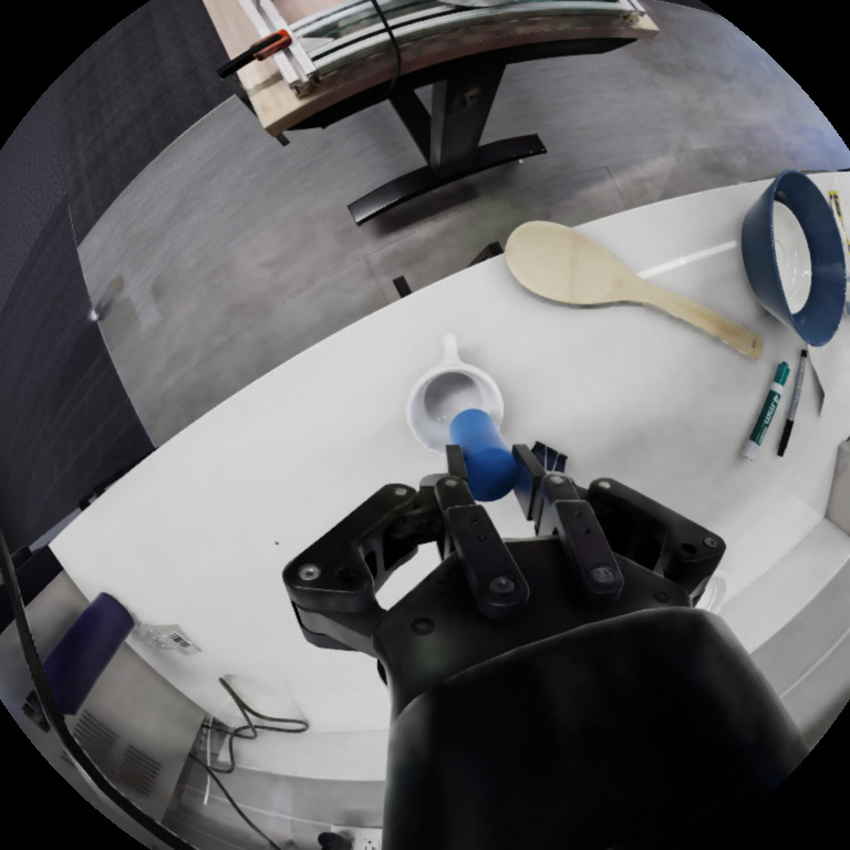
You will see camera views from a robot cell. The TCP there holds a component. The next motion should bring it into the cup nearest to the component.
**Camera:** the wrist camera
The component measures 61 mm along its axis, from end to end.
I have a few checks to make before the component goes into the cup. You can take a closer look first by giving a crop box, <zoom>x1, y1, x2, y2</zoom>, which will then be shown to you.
<zoom>380, 300, 610, 530</zoom>
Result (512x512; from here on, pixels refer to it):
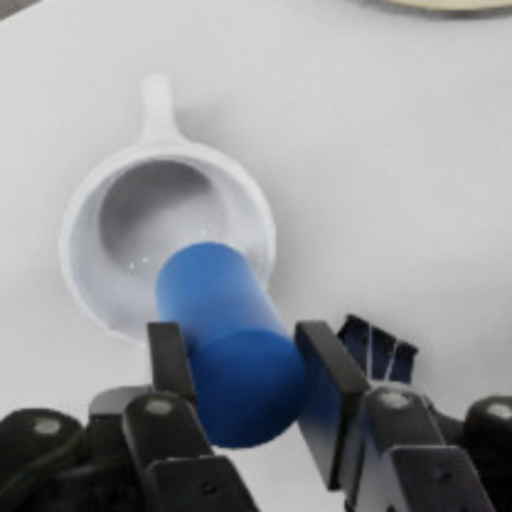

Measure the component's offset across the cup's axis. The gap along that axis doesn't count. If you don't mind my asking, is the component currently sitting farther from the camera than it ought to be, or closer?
farther

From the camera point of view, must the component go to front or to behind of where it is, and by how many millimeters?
To front, 11.7 mm

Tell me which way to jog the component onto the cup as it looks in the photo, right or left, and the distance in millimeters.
Left, 6.6 millimeters

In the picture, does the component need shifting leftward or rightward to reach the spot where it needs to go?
It needs shifting leftward.
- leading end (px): (206, 290)
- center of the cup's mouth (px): (170, 254)
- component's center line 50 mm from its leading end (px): (235, 369)
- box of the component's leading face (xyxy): [154, 241, 256, 337]
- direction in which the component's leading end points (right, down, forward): [-0.01, -0.34, 0.94]
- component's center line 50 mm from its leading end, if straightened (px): (232, 365)
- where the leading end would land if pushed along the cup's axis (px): (203, 284)
